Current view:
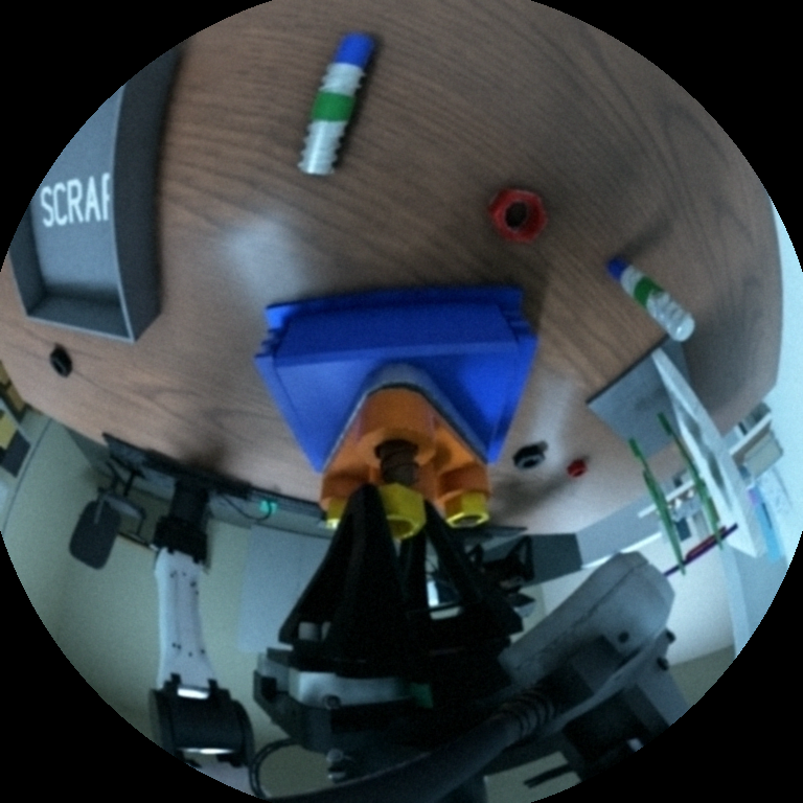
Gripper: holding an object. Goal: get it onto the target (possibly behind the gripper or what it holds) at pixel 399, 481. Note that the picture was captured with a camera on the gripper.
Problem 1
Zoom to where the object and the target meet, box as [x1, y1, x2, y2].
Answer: [320, 440, 440, 560]
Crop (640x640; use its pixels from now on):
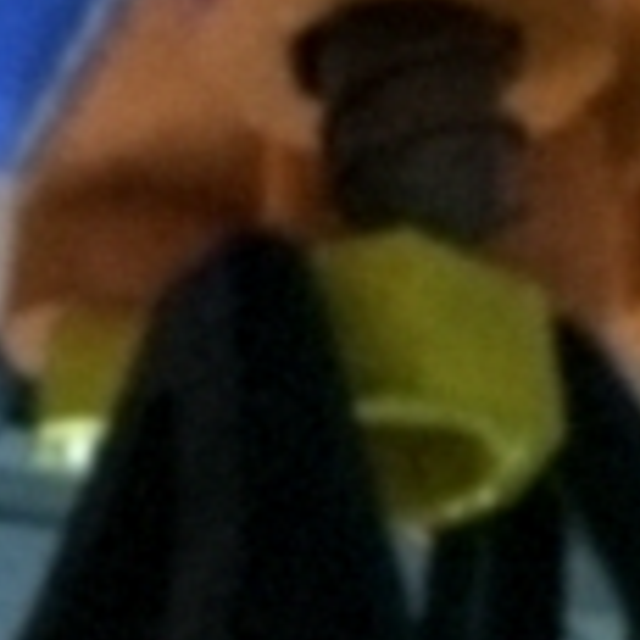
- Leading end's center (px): [366, 320]

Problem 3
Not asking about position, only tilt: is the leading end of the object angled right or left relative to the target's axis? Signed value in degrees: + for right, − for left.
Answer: -3

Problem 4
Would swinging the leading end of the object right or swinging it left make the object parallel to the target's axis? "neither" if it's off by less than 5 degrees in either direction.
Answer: neither

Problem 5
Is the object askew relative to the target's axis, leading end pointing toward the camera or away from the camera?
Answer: Away

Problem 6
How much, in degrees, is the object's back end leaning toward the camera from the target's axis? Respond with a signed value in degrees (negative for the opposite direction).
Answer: 6
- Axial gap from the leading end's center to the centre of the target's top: 7.6 mm
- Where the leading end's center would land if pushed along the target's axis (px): [365, 248]
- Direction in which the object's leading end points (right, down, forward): [-0.08, -0.66, 0.74]

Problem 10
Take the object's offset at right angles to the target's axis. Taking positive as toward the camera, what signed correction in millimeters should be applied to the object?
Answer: +6.1 mm

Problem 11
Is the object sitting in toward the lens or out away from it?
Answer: out
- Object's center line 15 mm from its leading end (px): [375, 464]
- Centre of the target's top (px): [425, 219]
